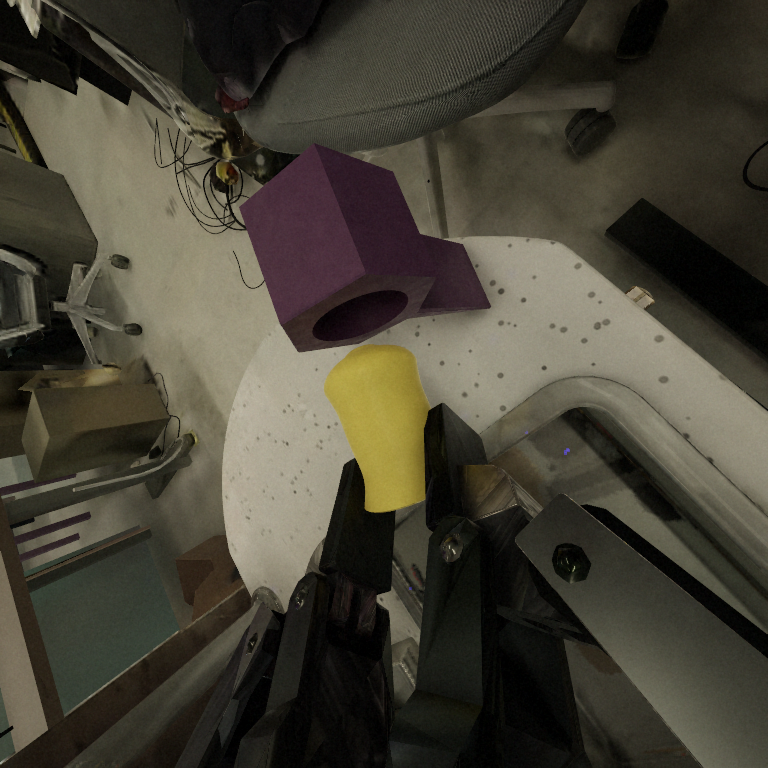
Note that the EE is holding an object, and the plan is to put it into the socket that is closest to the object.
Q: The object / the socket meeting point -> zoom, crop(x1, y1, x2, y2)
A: crop(240, 270, 530, 560)
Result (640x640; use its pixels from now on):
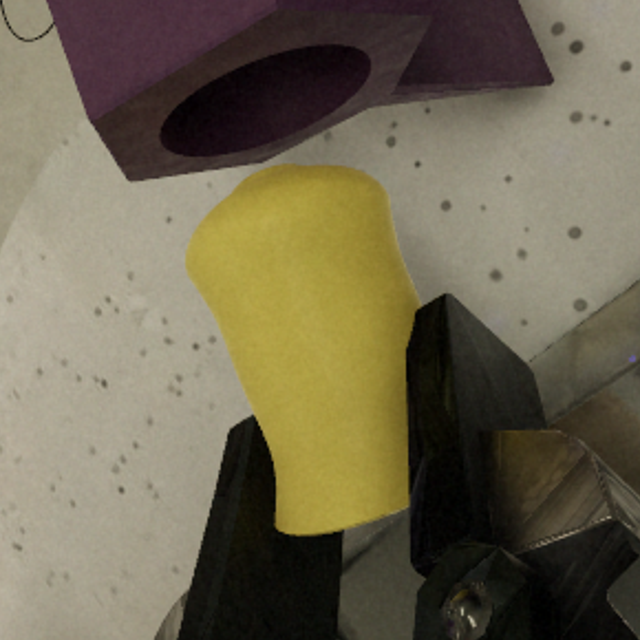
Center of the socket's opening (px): x=267, y=107
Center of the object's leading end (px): x=264, y=174
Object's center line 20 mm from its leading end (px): x=311, y=293
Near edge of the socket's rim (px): x=253, y=61
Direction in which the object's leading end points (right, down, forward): [-0.37, -0.92, 0.12]
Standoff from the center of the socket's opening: 9.8 mm
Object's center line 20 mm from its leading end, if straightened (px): x=310, y=293
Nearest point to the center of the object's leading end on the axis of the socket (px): x=289, y=163
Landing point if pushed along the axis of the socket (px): x=243, y=117
